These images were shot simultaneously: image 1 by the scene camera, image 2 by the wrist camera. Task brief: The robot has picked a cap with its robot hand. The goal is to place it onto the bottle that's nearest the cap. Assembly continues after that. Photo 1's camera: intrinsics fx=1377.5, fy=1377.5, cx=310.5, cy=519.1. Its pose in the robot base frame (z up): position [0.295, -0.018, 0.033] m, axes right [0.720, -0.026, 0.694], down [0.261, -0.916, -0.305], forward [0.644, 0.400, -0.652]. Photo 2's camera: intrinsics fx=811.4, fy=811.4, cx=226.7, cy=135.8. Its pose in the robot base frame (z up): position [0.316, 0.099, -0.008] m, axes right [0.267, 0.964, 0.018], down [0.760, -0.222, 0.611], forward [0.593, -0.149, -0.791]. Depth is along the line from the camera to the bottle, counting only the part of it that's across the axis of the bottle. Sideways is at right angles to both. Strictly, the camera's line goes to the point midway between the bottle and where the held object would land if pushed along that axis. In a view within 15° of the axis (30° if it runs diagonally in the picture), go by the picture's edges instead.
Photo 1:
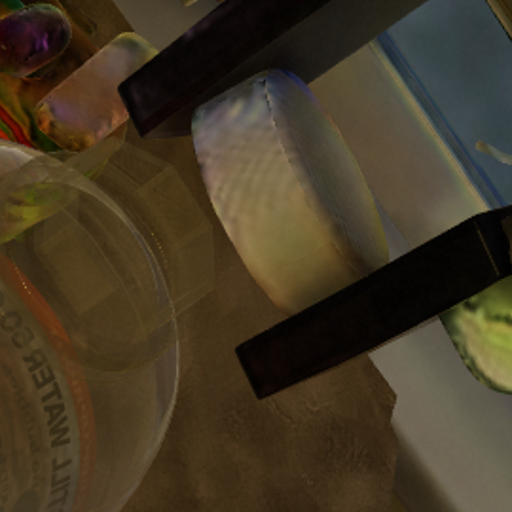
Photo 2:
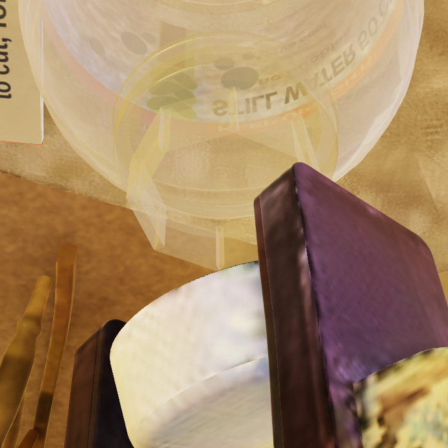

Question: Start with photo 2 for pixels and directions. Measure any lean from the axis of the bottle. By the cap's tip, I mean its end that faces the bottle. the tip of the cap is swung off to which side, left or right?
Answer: left
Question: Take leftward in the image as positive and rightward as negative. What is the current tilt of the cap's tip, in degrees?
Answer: 15°
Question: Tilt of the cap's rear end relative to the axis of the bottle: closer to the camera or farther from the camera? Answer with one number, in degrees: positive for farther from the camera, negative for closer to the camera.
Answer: 15
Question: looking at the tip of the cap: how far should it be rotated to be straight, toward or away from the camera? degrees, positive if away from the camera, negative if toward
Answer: +15°
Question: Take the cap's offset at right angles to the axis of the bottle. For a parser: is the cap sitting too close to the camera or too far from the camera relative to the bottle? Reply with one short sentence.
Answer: It is too far from the camera.
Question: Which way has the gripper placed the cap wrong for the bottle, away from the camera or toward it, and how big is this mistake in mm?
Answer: Away from the camera, 8 mm.
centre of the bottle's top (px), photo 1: (144, 225)
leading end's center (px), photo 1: (258, 216)
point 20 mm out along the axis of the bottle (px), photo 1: (253, 146)
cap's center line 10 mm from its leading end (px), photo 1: (330, 177)
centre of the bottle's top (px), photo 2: (226, 203)
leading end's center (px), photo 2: (236, 325)
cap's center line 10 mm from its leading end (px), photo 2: (262, 409)
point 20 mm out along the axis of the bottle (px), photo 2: (230, 338)
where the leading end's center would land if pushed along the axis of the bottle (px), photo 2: (233, 249)
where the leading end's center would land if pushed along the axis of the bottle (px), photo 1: (194, 259)
